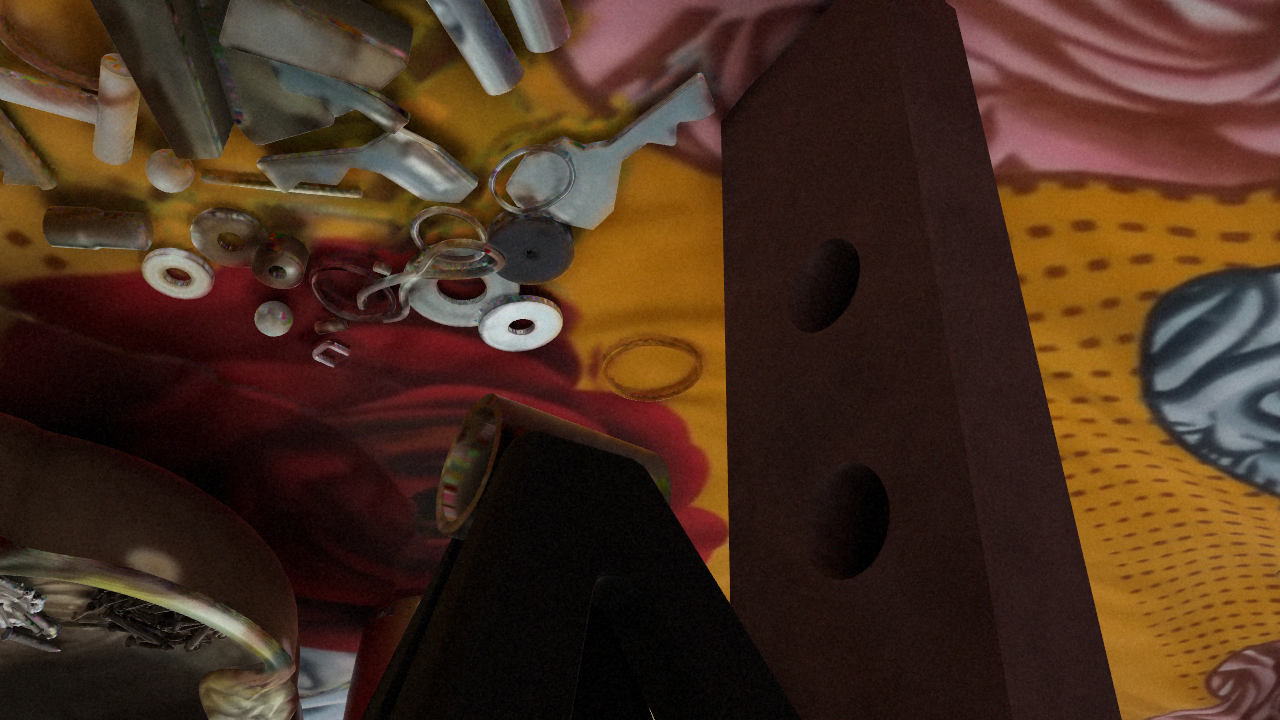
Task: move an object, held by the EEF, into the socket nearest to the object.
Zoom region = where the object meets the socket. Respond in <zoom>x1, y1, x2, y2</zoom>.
<zoom>380, 110, 990, 720</zoom>
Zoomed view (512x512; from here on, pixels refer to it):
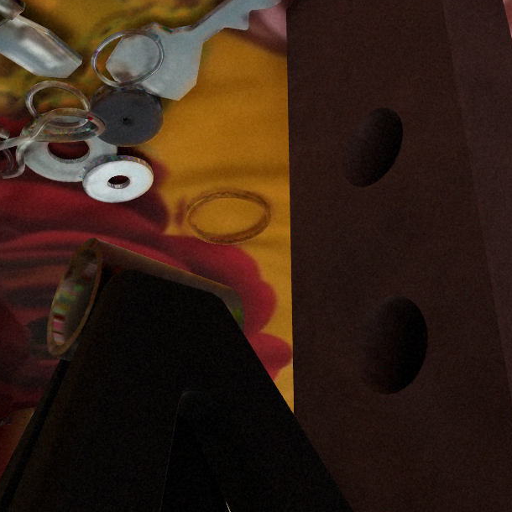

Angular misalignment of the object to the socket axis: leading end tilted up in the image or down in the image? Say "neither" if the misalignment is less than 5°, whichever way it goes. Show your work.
Leading end at (211, 339)
10 mm back along its center line: (146, 319)
If it were straight, that would be at (144, 323)
The difference has a component of 4.7 px up in the image
At about 8.07 px/mm, that's 4.7 / 8.07 = 0.6 mm
Its rear end leans asin(0.6 / 10) = 3° that way, so its leading end points down in the image
Answer: neither

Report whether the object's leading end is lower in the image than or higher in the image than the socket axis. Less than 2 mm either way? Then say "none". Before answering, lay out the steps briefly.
Leading end at (211, 339), socket at (388, 343)
Gap along the axis ≈ 34.0 mm
Pushed straight in, it lands at (395, 384)
Its miss has a component of 37.9 px down in the image
Scale that way ≈ 6.39 px/mm
Offset = 37.9 / 6.39 = 5.9 mm
Answer: lower
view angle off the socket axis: 46°
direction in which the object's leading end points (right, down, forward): [0.82, 0.35, 0.45]
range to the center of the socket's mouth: 11.6 cm
